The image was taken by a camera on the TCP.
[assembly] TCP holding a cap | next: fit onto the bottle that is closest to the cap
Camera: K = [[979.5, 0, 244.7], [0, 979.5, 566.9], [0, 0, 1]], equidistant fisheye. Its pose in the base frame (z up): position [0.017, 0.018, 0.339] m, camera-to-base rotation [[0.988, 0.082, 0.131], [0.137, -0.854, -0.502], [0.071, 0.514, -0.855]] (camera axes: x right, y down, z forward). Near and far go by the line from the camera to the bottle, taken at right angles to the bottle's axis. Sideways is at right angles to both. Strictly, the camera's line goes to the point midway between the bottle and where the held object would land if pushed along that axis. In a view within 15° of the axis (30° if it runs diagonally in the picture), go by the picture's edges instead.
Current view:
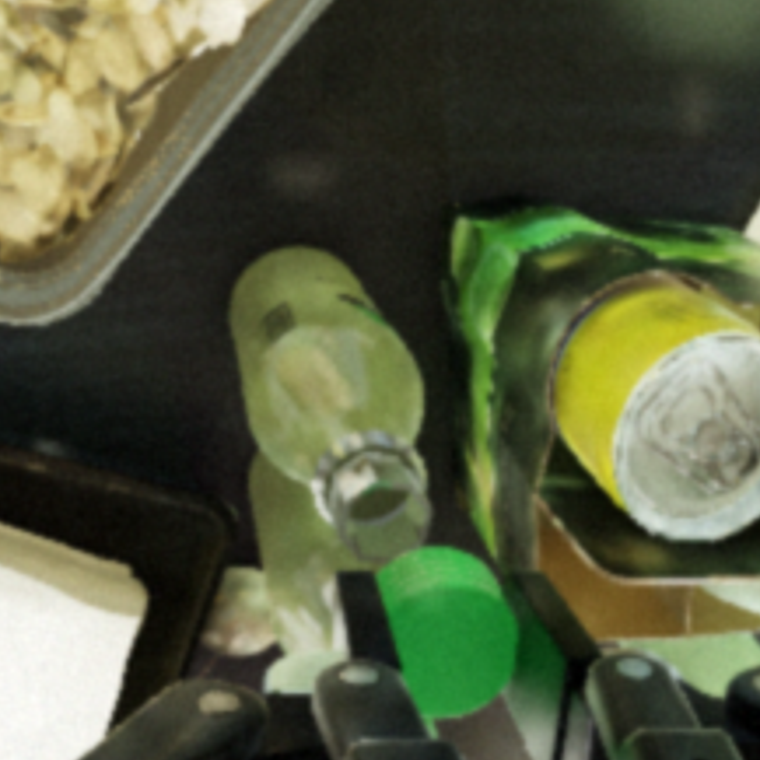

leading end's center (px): (430,609)
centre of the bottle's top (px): (385,523)
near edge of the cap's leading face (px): (406,549)
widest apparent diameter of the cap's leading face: 139 px
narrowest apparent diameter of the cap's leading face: 123 px
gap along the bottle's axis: 34 mm
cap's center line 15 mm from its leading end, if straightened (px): (450,658)
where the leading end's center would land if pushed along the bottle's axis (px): (392,520)

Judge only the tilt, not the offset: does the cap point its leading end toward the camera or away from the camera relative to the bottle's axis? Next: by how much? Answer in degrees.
away, 9°

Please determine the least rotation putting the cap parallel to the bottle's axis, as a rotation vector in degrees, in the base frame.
[7, 5, 0]

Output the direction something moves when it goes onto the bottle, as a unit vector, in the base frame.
[0.00, 0.00, -1.00]

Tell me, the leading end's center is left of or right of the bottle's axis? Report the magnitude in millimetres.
right, 2 mm

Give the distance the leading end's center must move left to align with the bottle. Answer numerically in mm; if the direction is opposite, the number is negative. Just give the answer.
2

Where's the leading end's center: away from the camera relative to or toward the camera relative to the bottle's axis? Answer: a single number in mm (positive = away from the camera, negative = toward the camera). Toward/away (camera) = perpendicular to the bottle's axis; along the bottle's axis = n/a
0

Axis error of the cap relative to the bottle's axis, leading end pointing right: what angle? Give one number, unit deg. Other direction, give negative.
1

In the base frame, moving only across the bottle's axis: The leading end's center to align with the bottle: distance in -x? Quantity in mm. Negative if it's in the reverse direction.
1

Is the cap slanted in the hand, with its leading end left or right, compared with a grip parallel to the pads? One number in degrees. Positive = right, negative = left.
0
